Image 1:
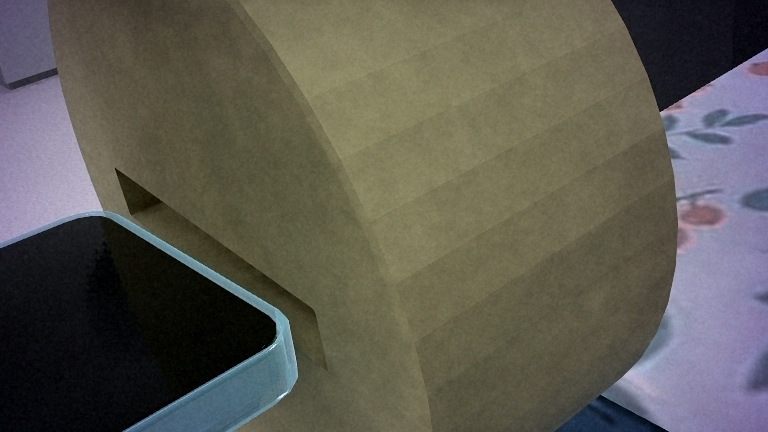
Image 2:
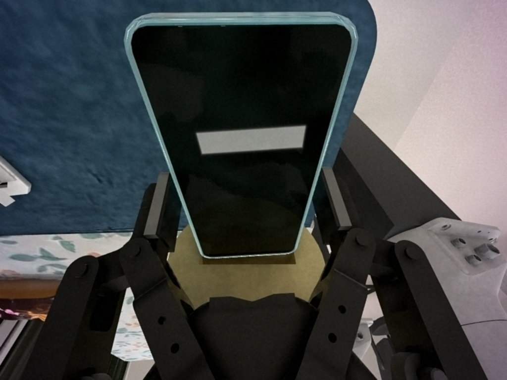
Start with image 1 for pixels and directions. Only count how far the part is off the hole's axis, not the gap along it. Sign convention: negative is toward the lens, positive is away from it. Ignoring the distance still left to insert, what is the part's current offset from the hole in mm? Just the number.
2.8

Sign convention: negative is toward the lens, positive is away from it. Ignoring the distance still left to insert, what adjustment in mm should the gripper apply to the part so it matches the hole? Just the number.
-2.8

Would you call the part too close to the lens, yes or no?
No

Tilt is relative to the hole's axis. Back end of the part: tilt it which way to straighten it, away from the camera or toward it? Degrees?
Away from the camera, 5°

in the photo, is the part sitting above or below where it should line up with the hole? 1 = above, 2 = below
2

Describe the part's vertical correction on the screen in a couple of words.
Move it up
